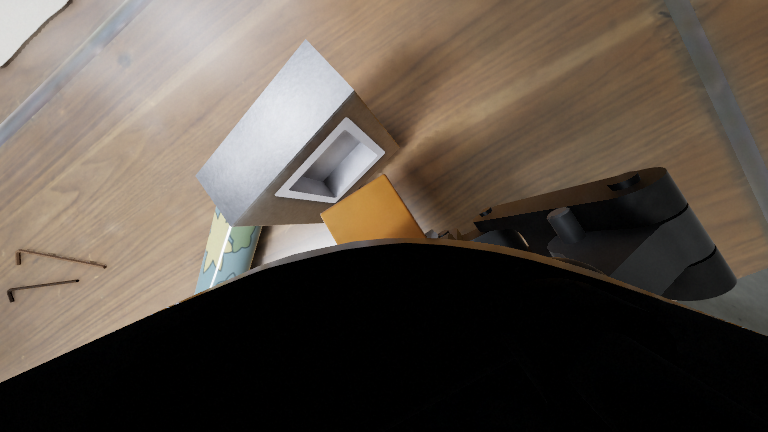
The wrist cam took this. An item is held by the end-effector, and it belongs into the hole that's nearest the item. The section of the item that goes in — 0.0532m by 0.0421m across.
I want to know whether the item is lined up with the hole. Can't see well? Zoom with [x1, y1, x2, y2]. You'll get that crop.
[280, 90, 450, 260]
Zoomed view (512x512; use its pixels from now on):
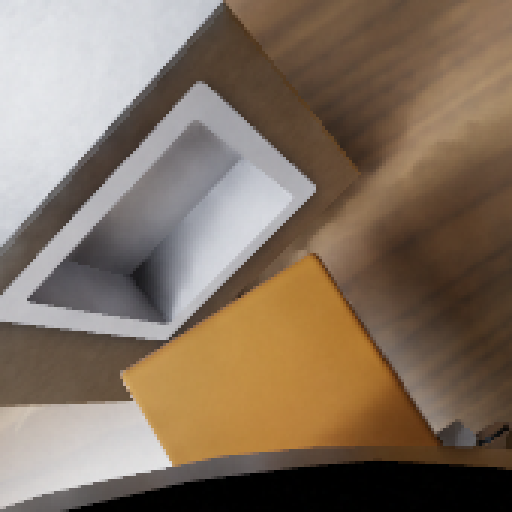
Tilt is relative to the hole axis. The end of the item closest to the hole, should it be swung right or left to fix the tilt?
It should be swung left.
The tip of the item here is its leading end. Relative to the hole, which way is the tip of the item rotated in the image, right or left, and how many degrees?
Right, 10.0 degrees
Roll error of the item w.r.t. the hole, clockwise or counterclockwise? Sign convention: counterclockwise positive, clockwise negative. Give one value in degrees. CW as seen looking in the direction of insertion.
-7.5
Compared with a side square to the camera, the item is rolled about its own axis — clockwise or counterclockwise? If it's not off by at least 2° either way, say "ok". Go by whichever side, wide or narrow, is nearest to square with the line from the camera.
counterclockwise
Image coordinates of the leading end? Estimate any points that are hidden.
x=251, y=332
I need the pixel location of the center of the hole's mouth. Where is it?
x=178, y=242
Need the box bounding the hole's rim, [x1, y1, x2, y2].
[24, 118, 294, 325]
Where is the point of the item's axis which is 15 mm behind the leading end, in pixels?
x=286, y=392
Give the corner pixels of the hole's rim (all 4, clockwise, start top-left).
x=194, y=118, x=294, y=197, x=167, y=325, x=24, y=301
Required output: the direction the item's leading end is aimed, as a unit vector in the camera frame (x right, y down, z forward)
[-0.50, -0.85, 0.16]
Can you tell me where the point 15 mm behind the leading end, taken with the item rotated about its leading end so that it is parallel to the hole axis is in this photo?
x=296, y=385
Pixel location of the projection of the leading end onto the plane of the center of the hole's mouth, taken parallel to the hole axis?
x=177, y=245
